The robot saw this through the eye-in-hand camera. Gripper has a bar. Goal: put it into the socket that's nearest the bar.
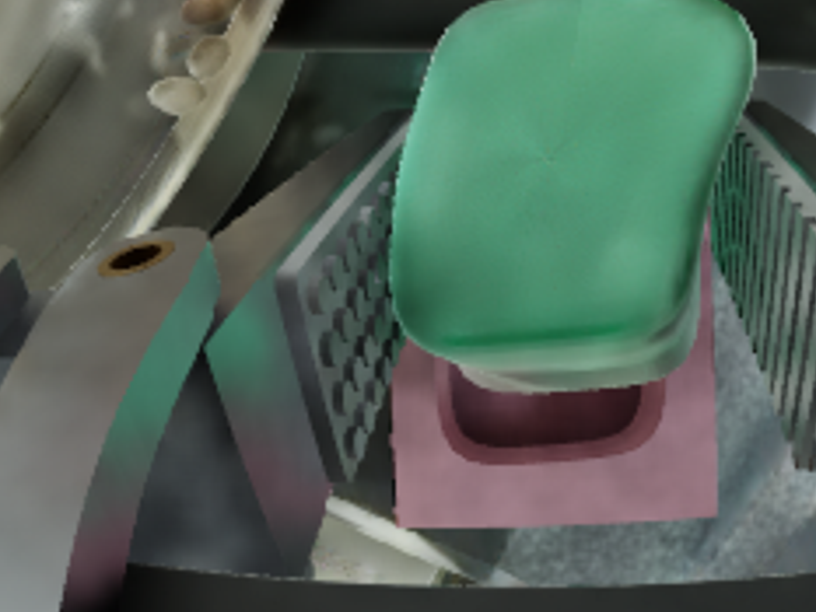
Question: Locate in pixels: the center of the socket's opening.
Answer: (553, 328)

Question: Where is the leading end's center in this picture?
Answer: (574, 245)

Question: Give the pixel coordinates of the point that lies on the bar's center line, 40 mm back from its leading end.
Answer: (570, 163)

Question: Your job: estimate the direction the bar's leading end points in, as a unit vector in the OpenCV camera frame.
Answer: [-0.01, 0.11, 0.99]

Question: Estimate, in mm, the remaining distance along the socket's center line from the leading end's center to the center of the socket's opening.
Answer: Unclear from nearly end-on: probably 12 to 27 mm. A side view would help.

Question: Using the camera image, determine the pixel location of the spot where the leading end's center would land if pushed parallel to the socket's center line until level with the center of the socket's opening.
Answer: (566, 261)

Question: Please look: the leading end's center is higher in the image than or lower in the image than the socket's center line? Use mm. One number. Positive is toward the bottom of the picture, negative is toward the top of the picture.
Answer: -12

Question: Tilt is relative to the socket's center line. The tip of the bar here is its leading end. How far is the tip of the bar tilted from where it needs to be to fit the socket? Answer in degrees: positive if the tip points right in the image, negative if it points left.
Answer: +5.1°

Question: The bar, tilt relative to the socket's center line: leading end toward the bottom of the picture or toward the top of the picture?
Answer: down

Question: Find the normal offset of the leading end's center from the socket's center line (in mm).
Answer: 13 mm
